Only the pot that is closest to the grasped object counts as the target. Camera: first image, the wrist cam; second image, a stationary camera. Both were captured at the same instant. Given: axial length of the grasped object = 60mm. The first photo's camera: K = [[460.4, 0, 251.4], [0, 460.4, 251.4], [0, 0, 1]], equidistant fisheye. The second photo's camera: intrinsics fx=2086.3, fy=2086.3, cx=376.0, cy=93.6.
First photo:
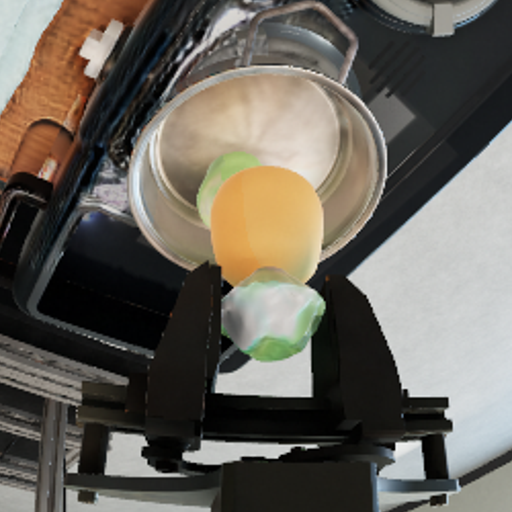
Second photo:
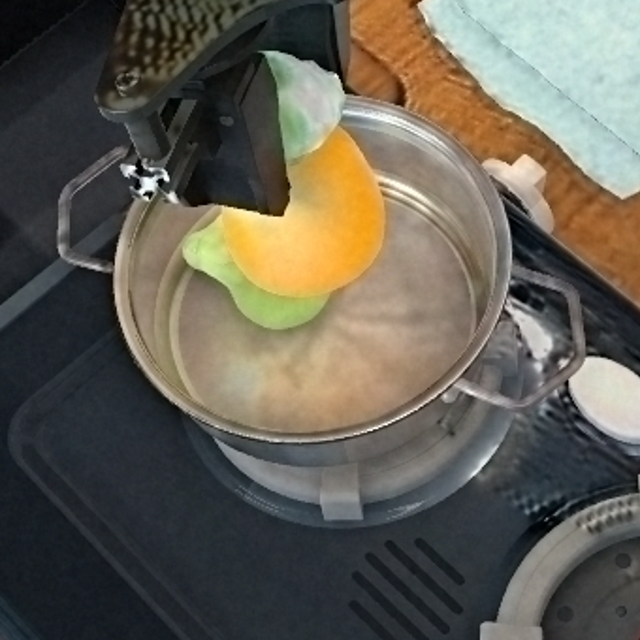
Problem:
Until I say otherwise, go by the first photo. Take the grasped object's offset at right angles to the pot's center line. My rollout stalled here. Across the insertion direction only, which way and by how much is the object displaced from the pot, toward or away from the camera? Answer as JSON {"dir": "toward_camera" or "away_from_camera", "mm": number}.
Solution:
{"dir": "toward_camera", "mm": 1.0}

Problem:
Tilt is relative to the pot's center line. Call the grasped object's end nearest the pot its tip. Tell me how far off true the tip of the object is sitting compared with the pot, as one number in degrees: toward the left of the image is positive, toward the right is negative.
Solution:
-8°

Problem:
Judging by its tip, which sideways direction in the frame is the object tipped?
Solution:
Right

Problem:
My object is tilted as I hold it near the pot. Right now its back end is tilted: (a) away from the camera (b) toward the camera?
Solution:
a

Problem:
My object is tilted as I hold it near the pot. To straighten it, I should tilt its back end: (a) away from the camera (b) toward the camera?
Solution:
b

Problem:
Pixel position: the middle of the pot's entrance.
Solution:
x=261, y=190

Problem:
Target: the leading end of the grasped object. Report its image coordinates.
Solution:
x=266, y=203

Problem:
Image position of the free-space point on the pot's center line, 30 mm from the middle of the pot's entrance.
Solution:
x=275, y=244

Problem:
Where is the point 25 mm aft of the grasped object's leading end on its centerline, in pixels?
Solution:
x=267, y=256

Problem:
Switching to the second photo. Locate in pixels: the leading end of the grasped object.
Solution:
x=310, y=240

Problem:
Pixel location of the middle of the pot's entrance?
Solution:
x=310, y=259

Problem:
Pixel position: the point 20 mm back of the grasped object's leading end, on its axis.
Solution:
x=295, y=187

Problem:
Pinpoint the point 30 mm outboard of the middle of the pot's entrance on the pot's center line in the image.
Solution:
x=295, y=194

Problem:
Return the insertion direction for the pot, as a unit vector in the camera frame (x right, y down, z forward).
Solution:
[0.09, 0.57, 0.81]

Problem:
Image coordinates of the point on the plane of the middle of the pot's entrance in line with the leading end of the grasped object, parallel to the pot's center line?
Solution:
x=314, y=260

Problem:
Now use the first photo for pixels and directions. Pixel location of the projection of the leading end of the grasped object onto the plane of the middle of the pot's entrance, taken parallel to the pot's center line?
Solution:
x=262, y=188

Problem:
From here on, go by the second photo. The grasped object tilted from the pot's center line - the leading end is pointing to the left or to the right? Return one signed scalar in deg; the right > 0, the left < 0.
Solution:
1

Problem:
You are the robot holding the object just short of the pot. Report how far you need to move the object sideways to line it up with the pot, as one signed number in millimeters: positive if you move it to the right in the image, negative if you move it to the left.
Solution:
-0.9 mm

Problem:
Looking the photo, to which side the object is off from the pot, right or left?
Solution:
Right
